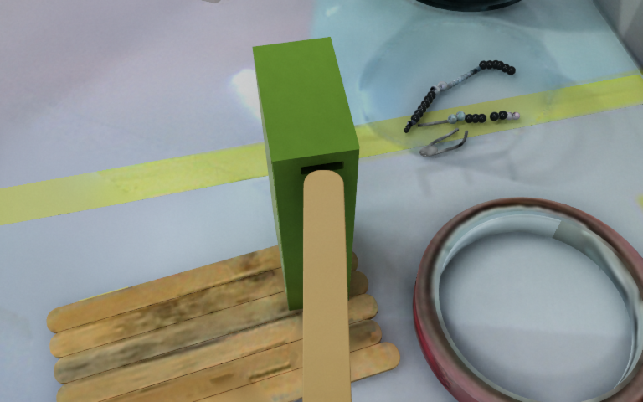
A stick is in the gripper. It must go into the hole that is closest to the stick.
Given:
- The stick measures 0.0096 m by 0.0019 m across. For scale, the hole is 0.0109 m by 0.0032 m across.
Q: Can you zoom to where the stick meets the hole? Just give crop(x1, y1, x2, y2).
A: crop(270, 100, 470, 300)
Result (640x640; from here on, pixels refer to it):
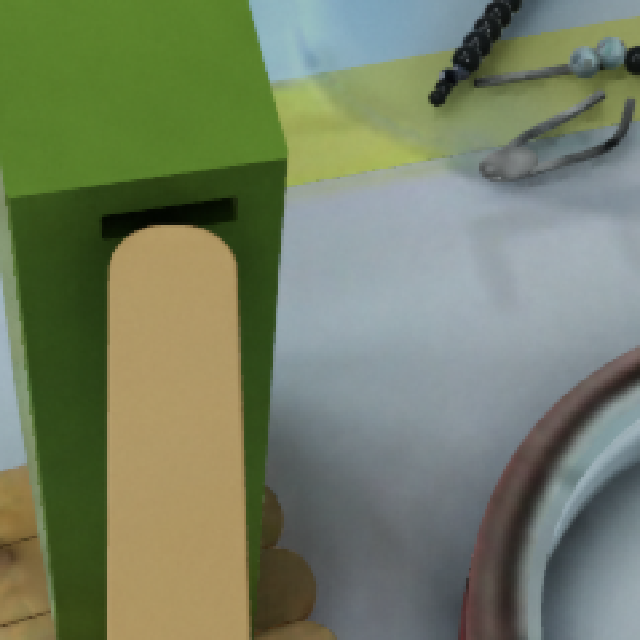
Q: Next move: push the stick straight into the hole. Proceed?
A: No. Tilt the stick's back end 9° right, pivoting on its leading end. Move the stick 4.1 mm away from the camera. Then slide it straight in.
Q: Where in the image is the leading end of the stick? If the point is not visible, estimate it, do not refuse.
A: [172, 231]
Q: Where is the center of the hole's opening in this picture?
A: [169, 218]
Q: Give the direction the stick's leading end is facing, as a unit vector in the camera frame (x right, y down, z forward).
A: [-0.01, -0.84, 0.55]
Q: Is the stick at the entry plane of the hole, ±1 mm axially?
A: no
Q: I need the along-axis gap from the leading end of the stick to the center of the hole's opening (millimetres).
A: 4.2
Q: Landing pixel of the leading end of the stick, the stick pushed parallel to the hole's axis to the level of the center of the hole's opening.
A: [162, 187]
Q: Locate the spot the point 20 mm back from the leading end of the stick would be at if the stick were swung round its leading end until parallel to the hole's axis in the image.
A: [221, 457]
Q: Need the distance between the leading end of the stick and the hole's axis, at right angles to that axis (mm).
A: 4.1
